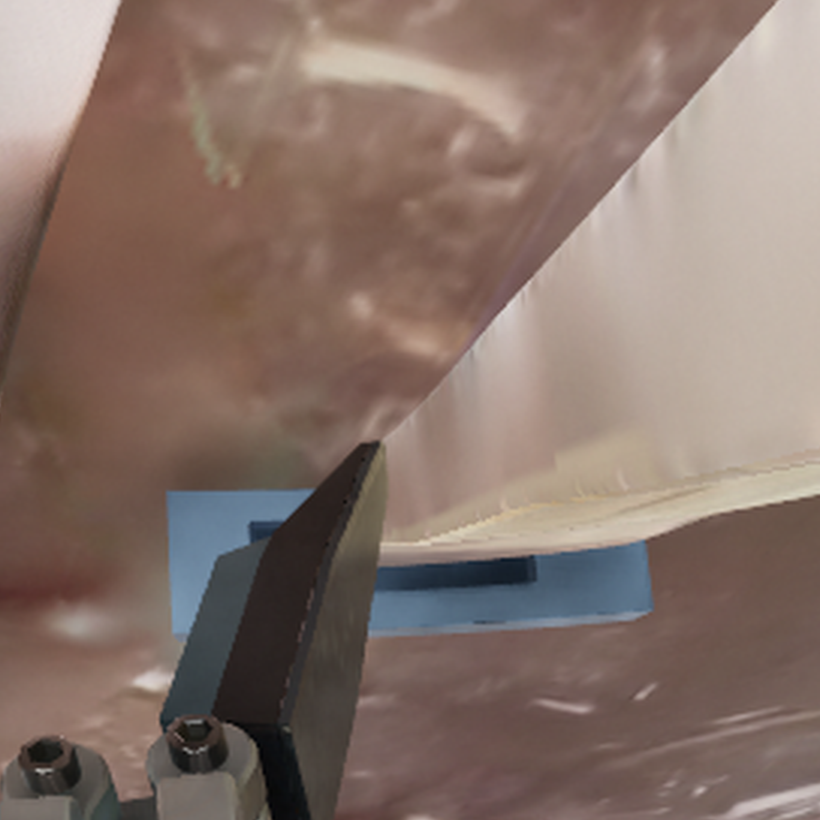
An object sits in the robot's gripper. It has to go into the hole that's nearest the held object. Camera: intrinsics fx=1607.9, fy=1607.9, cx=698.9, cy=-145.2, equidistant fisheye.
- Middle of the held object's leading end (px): (486, 526)
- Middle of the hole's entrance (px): (393, 554)
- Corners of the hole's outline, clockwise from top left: (248, 520), (530, 510), (538, 583), (252, 595)
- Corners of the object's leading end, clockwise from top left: (342, 502), (619, 480), (628, 545), (349, 569)
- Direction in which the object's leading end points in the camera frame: [-0.26, 0.44, 0.86]
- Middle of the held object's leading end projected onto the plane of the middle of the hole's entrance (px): (480, 534)
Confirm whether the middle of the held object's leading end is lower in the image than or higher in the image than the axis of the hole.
Higher
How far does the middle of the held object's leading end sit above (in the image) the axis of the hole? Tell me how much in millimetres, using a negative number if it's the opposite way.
6
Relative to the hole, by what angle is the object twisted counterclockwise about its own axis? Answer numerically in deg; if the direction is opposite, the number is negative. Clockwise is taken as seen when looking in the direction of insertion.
2
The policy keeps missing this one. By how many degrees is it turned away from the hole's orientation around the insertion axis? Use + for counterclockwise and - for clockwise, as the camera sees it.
2°
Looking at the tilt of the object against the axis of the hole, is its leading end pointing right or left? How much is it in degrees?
1 degree left
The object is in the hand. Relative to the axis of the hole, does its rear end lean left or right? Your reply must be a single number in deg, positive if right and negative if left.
1
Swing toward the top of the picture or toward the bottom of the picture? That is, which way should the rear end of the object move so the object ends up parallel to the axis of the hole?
Up
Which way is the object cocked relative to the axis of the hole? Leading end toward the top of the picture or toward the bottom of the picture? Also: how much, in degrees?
6 degrees up
